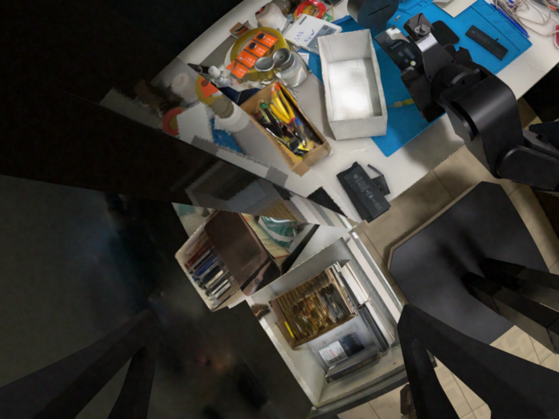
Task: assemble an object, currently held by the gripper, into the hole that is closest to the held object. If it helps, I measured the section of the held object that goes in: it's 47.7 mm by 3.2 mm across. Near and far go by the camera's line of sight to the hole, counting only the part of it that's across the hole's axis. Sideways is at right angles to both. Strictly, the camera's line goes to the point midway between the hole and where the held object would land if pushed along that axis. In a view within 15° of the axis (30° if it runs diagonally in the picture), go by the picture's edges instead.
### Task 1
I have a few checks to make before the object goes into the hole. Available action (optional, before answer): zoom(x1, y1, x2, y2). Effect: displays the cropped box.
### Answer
zoom(320, 0, 430, 110)
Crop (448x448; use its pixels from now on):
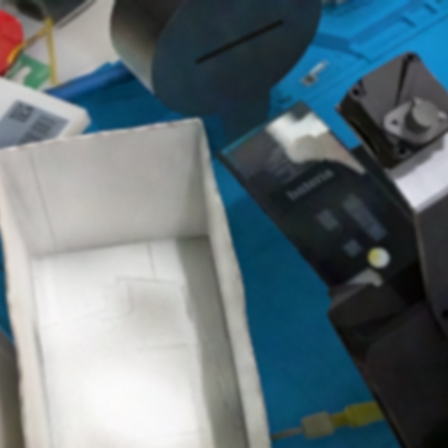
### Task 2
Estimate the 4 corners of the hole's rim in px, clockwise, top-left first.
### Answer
(195, 59), (282, 18), (283, 24), (196, 65)
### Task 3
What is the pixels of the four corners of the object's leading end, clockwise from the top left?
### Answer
(214, 151), (299, 98), (300, 102), (216, 155)
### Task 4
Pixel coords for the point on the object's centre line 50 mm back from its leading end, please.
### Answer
(329, 205)
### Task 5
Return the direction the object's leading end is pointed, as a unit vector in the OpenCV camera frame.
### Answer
[-0.43, -0.87, 0.22]
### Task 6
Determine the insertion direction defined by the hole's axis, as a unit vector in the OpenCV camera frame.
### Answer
[-0.42, -0.88, 0.22]
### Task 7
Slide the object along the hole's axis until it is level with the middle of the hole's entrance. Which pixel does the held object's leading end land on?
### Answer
(197, 62)
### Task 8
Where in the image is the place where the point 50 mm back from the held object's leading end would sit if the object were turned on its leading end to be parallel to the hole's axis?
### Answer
(328, 205)
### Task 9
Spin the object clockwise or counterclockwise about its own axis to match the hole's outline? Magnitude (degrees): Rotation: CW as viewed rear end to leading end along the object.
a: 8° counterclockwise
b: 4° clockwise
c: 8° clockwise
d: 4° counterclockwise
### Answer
c
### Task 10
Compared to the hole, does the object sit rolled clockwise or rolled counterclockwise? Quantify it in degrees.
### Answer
Counterclockwise, 8°
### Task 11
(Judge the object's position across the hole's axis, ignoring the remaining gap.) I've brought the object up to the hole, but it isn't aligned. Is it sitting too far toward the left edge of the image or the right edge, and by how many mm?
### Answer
The left edge, 21.6 mm
